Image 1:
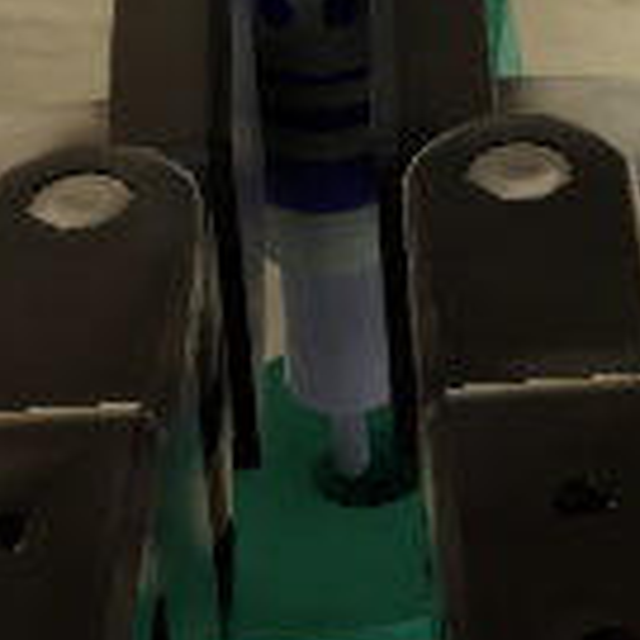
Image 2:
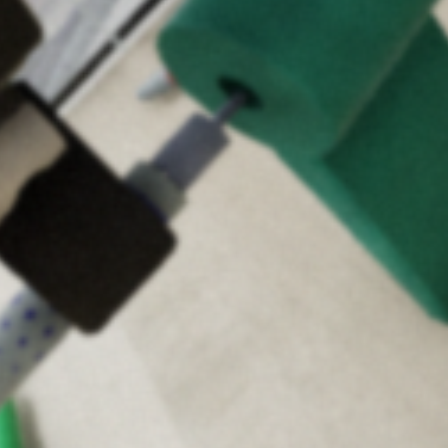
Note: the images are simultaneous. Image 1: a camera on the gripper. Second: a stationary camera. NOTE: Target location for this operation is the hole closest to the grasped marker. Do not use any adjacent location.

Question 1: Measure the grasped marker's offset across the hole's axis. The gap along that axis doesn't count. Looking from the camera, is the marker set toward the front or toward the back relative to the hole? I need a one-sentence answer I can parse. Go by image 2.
It is set toward the front.
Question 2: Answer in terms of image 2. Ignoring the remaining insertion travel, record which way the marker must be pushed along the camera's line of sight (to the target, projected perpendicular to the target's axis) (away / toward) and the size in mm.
Away, 1 mm
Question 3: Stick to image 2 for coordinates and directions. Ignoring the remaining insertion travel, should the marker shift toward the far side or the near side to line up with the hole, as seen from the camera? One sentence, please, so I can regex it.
It should shift toward the far side.
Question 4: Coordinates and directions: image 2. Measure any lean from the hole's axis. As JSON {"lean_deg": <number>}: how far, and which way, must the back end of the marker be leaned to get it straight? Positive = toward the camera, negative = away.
{"lean_deg": 4.7}
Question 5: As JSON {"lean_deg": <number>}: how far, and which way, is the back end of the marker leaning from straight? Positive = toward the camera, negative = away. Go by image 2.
{"lean_deg": -4.7}
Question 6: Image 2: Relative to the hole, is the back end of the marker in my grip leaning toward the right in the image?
No
